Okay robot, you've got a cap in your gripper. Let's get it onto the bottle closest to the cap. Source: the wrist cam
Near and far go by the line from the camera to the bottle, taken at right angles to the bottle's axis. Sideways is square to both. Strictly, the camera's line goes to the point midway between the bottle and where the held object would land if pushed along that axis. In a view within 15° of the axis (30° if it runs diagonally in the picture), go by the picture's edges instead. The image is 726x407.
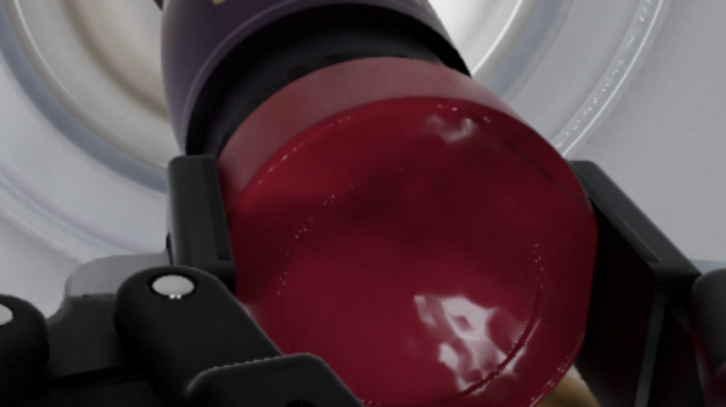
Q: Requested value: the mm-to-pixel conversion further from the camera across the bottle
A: 5.6
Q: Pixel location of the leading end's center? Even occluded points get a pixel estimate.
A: (376, 227)
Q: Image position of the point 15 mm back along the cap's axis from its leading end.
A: (400, 272)
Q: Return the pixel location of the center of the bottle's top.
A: (350, 178)
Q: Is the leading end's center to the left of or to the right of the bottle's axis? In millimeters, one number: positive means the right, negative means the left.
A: +0.4
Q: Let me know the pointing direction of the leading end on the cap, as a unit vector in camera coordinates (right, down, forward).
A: [-0.05, -0.28, 0.96]
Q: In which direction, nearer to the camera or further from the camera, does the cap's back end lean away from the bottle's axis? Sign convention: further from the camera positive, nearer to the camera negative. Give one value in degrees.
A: -10
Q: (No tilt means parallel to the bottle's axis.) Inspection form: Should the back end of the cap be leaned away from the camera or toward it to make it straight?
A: The back end should be leaned 10° away from the camera.
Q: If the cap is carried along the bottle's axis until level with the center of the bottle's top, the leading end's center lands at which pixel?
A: (353, 177)
